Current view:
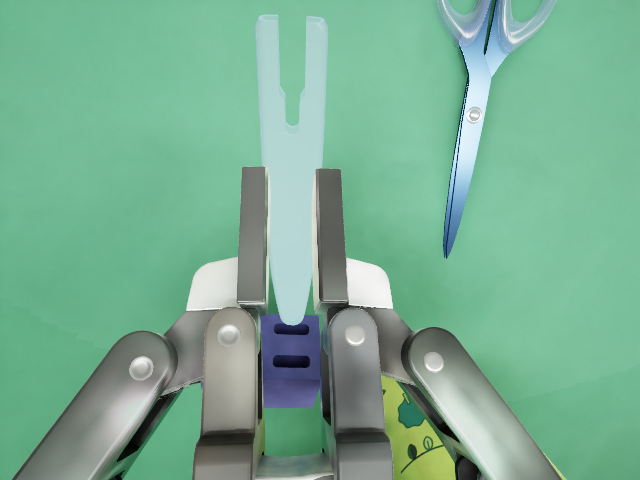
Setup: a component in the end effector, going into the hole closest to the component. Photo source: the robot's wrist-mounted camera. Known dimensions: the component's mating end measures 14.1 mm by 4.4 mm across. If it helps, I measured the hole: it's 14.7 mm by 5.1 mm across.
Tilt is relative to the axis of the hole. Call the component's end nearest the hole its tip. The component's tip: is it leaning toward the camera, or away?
toward
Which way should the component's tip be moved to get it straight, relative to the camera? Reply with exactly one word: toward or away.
away
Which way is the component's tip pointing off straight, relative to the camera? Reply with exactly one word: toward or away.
toward
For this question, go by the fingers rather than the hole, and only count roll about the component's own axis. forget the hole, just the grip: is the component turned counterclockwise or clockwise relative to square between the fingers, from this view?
clockwise
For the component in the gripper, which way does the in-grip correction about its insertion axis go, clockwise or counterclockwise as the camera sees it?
counterclockwise
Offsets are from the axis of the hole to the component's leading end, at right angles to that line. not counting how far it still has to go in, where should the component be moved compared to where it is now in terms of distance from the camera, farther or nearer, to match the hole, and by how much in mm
nearer, 2 mm
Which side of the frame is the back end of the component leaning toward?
Left
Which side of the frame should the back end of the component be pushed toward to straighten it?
Right
